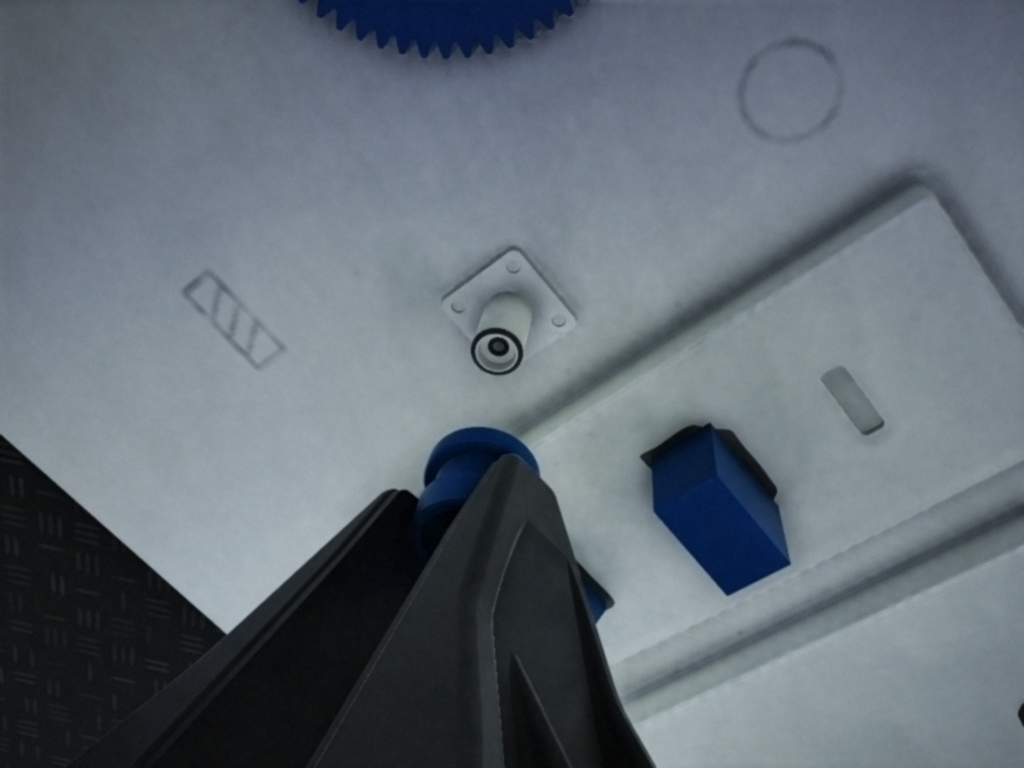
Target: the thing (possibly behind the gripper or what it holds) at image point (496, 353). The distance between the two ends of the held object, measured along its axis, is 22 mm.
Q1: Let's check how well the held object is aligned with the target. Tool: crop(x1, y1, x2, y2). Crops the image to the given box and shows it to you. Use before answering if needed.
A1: crop(310, 280, 650, 620)
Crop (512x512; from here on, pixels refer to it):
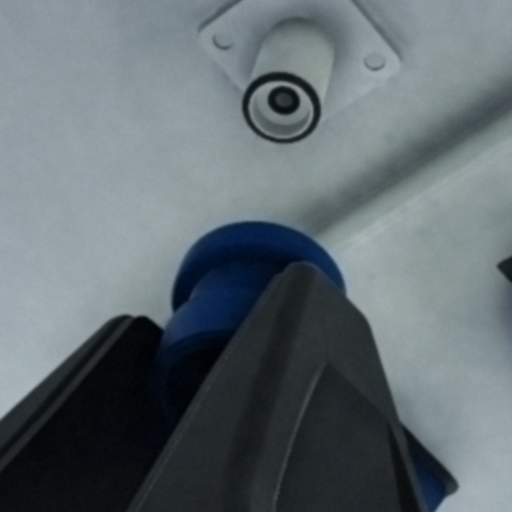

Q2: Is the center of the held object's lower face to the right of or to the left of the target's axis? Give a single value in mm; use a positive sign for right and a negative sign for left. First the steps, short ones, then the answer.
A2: Leading end at [261, 290], target at [280, 110]
Gap along the axis ≈ 35.0 mm
Pushed straight on, it lands at [310, 105]
Its miss has a component of 27.2 px right
Scale that way ≈ 9.47 px/mm
Offset = 27.2 / 9.47 = 2.9 mm
Final answer: 2.9

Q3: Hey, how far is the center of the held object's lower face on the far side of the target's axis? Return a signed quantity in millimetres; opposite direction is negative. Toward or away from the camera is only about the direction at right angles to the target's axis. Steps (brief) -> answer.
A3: Leading end at [261, 290], target at [280, 110]
Gap along the axis ≈ 35.0 mm
Pushed straight on, it lands at [310, 105]
Its miss has a component of 13.0 px to the near side
Scale that way ≈ 8.36 px/mm
Offset = 13.0 / 8.36 = 1.6 mm
Final answer: -1.6

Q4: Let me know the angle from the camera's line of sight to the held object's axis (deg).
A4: 36

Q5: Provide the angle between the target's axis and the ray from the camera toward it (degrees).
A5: 28
